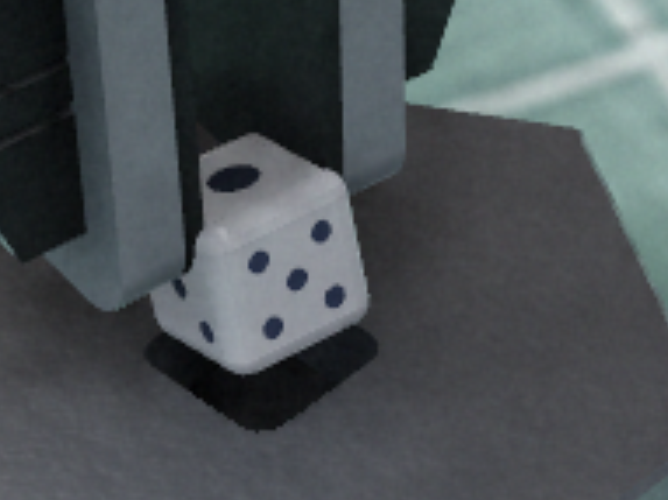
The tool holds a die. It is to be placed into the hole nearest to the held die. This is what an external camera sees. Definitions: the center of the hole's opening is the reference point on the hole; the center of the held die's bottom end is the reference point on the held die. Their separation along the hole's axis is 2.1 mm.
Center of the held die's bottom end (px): (265, 326)
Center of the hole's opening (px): (261, 350)
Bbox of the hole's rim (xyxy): [132, 262, 391, 440]
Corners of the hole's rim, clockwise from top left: (132, 353), (261, 262), (391, 347), (261, 440)
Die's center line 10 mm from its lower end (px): (237, 197)
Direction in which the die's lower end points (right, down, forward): [0.20, 0.87, 0.46]
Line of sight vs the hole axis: 47°
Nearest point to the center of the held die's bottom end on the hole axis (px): (260, 327)
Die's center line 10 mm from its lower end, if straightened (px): (261, 216)
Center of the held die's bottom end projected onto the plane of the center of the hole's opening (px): (266, 349)
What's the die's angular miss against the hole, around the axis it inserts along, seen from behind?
10 degrees clockwise
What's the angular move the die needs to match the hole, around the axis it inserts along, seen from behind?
10 degrees counterclockwise
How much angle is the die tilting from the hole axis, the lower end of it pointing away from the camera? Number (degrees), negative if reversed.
-14
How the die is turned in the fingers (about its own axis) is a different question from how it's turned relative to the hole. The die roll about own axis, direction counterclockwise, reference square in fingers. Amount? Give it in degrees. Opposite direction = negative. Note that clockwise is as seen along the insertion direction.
1
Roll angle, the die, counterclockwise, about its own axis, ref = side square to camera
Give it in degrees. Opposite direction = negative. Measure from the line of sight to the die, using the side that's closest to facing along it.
28
